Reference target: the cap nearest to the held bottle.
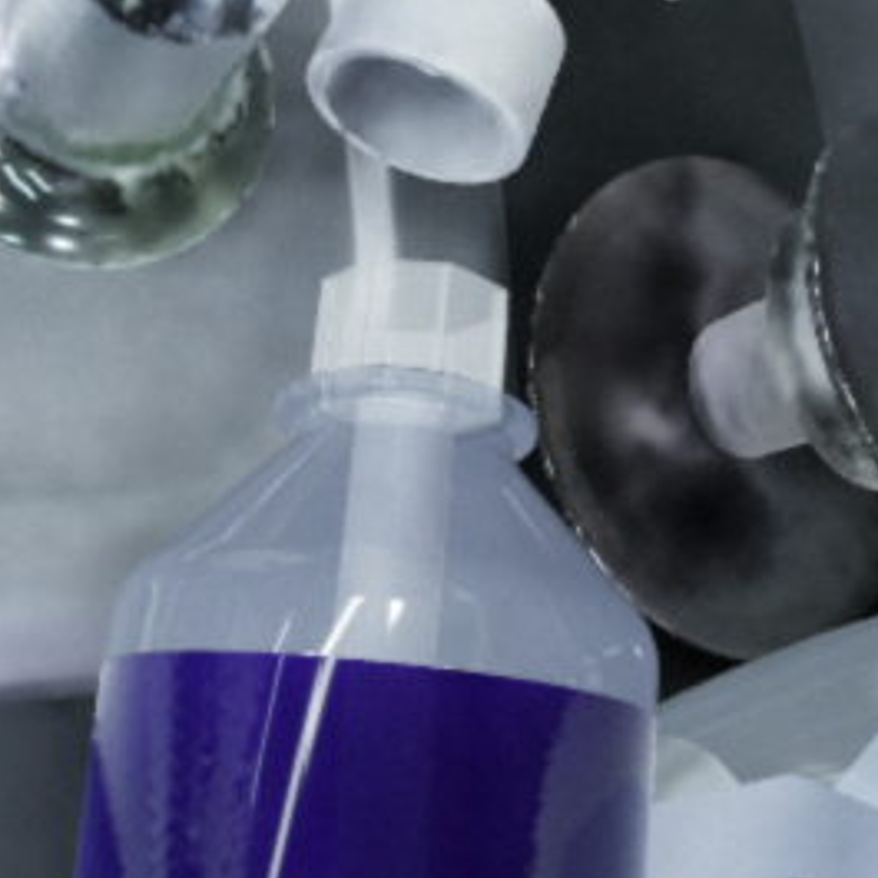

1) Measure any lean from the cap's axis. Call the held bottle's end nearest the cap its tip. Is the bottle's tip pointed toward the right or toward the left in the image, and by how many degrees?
Toward the left, 15.3°
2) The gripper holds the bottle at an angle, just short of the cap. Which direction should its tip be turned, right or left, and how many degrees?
Right, 15.3 degrees
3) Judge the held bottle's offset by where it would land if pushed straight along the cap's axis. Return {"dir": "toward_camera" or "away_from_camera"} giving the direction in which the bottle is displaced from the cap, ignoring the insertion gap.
{"dir": "toward_camera"}
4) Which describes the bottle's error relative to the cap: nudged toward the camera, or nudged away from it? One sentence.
It's nudged toward the camera.
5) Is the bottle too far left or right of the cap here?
right
